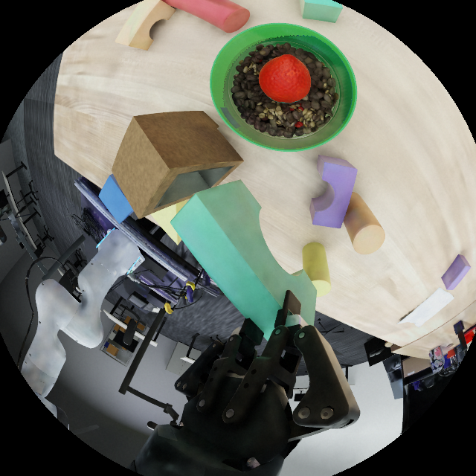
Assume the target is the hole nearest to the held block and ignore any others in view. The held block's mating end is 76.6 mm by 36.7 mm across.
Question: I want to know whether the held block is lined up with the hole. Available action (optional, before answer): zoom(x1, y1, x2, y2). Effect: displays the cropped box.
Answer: zoom(70, 110, 310, 350)
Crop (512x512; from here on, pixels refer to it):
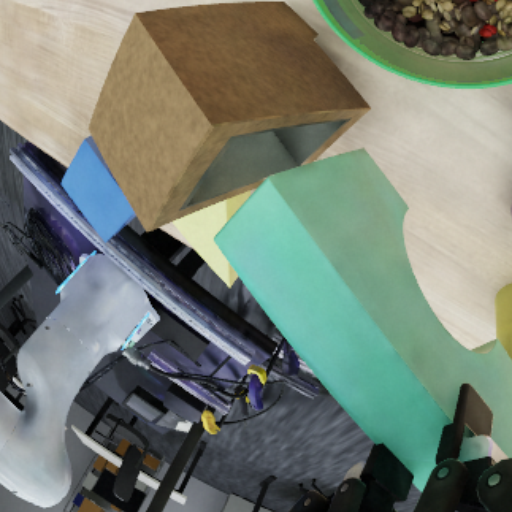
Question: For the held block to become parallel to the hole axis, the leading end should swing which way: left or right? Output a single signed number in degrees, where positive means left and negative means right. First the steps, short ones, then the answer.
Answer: Leading end at x=296, y=184
50 mm back along its center line: x=369, y=282
If it were straight, that would be at x=369, y=282
The difference has a component of 1.0 px right
At about 2.44 px/mm, that's 1.0 / 2.44 = 0.4 mm
Its rear end leans asin(0.4 / 50) = 0° that way
Answer: 0
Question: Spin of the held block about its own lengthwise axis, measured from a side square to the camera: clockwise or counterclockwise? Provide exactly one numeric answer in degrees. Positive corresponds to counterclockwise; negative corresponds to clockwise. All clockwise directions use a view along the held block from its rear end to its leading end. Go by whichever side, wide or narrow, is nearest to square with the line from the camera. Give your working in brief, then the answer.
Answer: Across its leading end, its midline runs from x=271, y=209 to x=325, y=157
Square to the camera, that would run from x=261, y=212 to x=332, y=158
So it's rolled about 33° counterclockwise
Answer: 33
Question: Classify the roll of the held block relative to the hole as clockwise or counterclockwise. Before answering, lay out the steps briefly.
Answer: Across its leading end, its midline runs from x=271, y=209 to x=325, y=157
Matched to the hole, that would run from x=272, y=209 to x=325, y=157
So it's rolled about 2° clockwise
Answer: clockwise
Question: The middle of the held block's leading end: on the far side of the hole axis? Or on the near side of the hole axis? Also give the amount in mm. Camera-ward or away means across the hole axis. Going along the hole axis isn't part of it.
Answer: Can't tell exactly from this view: somewhere between 10.0 mm to the near side and 1.0 mm to the far side. A closer look or another angle would help.
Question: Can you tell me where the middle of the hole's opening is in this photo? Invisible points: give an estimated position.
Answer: x=275, y=155
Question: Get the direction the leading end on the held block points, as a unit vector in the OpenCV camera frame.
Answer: [-0.60, -0.80, -0.10]
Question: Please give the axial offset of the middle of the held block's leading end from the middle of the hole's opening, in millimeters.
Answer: 16.4 mm
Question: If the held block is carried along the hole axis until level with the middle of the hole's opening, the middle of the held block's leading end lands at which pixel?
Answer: x=274, y=154
